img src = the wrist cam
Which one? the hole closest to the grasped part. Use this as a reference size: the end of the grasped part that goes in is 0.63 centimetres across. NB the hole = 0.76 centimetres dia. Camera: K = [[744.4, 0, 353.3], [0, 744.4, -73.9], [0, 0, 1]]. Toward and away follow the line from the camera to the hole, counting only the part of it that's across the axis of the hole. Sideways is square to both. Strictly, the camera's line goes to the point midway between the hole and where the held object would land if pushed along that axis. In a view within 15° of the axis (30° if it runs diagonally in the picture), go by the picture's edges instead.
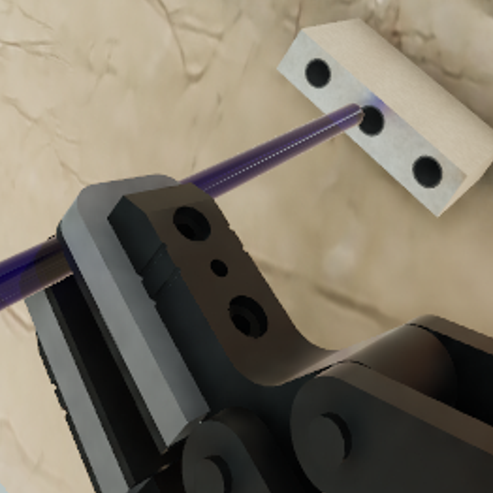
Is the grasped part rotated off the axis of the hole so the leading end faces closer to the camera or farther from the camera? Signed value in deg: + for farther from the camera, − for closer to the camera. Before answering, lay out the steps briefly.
Leading end at (356, 112)
50 mm back along its center line: (261, 158)
If it were straight, that would be at (257, 156)
The difference has a component of 2.4 px closer to the camera
At about 3.72 px/mm, that's 2.4 / 3.72 = 0.6 mm
Its back end leans asin(0.6 / 50) = 1° that way, so its leading end points farther from the camera
=> 1
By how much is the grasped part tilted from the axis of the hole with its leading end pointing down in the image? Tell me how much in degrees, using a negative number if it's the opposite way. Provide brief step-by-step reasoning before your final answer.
Leading end at (356, 112)
50 mm back along its center line: (261, 158)
If it were straight, that would be at (257, 156)
The difference has a component of 4.0 px down in the image
At about 4.62 px/mm, that's 4.0 / 4.62 = 0.9 mm
Its back end leans asin(0.9 / 50) = 1° that way, so its leading end points up in the image
=> -1
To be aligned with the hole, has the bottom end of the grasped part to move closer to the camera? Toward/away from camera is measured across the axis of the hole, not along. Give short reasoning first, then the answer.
Leading end at (356, 112), hole at (370, 120)
Gap along the axis ≈ 0.9 mm
Pushed straight in, it lands at (358, 111)
Its miss has a component of 7.7 px farther from the camera
Scale that way ≈ 3.13 px/mm
Offset = 7.7 / 3.13 = 2.5 mm
=> Yes
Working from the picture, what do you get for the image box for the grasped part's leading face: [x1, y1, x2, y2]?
[348, 102, 365, 122]
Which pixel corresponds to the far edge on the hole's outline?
(359, 125)
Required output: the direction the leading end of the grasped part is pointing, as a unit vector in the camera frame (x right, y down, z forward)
[0.43, 0.02, 0.90]
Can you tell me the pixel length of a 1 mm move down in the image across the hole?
3.7
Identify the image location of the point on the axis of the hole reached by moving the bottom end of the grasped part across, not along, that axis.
(369, 121)
